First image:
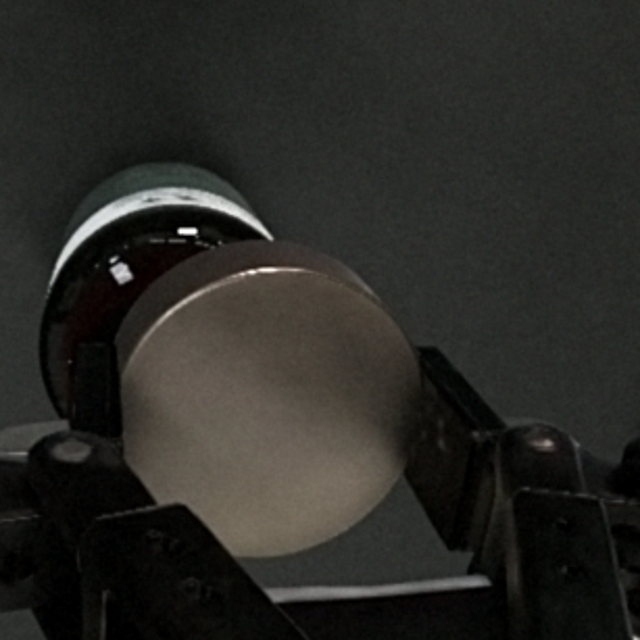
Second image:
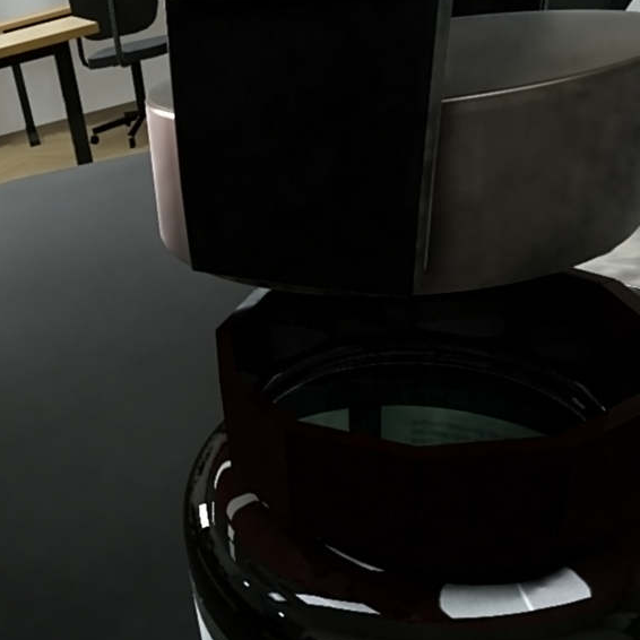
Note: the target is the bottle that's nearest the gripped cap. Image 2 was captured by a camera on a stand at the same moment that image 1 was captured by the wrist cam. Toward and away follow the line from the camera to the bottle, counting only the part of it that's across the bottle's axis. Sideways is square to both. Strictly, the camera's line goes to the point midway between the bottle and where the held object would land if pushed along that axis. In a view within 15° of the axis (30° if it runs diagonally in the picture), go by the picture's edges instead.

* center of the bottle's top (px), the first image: (186, 399)
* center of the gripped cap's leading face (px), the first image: (253, 381)
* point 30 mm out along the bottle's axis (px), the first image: (198, 468)
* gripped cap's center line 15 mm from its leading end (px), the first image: (267, 417)
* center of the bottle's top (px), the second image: (417, 329)
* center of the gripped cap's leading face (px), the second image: (371, 205)
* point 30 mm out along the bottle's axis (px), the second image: (427, 62)
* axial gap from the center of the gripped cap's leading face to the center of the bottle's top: 11.1 mm
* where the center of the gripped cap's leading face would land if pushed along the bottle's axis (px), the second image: (372, 283)
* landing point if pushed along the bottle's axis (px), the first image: (245, 361)

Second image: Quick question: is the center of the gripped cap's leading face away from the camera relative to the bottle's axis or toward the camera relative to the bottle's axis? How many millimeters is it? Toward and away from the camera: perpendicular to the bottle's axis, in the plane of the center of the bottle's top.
away, 12.9 mm

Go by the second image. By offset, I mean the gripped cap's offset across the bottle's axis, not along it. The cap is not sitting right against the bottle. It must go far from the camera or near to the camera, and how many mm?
Near to the camera, by 12.9 mm.

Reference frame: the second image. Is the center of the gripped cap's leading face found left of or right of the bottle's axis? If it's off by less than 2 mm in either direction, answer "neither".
left

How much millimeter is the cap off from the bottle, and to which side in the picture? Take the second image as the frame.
5.3 mm to the left

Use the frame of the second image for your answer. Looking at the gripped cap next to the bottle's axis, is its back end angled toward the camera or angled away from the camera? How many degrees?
away, 1°

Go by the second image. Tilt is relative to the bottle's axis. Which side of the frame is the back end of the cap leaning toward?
Right

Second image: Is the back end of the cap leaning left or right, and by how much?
Right, 3°

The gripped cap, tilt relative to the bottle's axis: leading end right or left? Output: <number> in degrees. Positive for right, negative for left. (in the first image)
-1

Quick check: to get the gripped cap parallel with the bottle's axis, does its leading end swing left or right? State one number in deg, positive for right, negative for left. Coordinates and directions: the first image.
1

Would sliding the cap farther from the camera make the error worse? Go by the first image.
No

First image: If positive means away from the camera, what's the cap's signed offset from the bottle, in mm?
-4.7 mm
